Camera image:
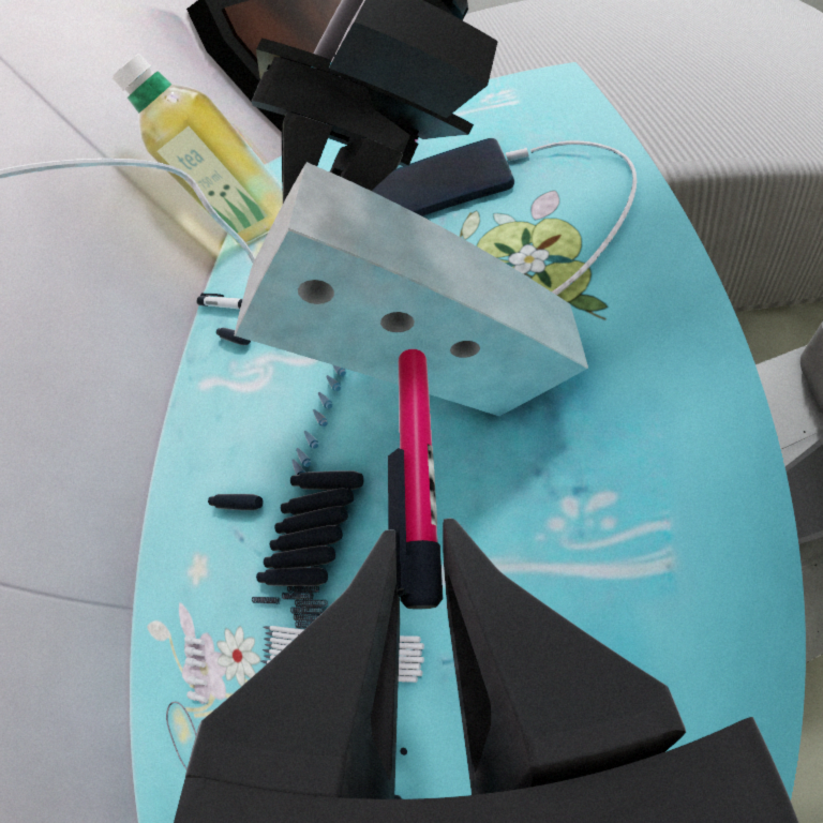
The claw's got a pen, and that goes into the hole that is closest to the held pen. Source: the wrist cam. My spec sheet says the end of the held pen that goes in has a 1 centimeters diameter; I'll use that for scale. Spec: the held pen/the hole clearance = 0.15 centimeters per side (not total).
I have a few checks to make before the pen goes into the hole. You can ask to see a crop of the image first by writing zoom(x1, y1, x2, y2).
zoom(320, 260, 500, 440)
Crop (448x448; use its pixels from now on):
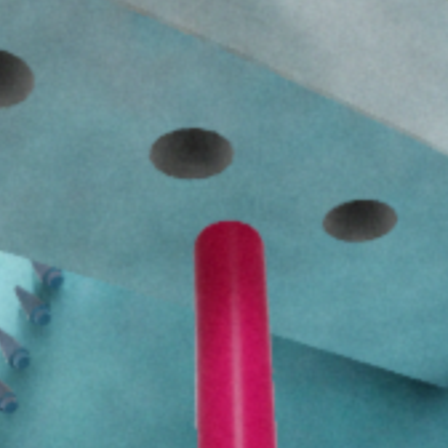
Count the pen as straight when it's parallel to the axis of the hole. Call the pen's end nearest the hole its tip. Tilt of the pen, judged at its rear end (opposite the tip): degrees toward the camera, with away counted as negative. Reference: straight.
8°
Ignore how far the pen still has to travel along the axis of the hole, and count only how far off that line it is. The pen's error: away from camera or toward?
Toward the camera.
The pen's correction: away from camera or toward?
Away from the camera.
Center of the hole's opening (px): x=191, y=154
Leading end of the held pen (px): x=228, y=242
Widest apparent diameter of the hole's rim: 84 px
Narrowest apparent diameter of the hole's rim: 51 px
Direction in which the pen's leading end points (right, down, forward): [-0.03, -0.83, 0.56]
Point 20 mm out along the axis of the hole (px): x=193, y=265
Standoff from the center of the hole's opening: 17.4 mm
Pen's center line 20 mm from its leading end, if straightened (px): x=233, y=368
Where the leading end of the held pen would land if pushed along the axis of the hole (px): x=224, y=145
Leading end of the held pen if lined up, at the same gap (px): x=193, y=250
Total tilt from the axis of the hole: 8 deg
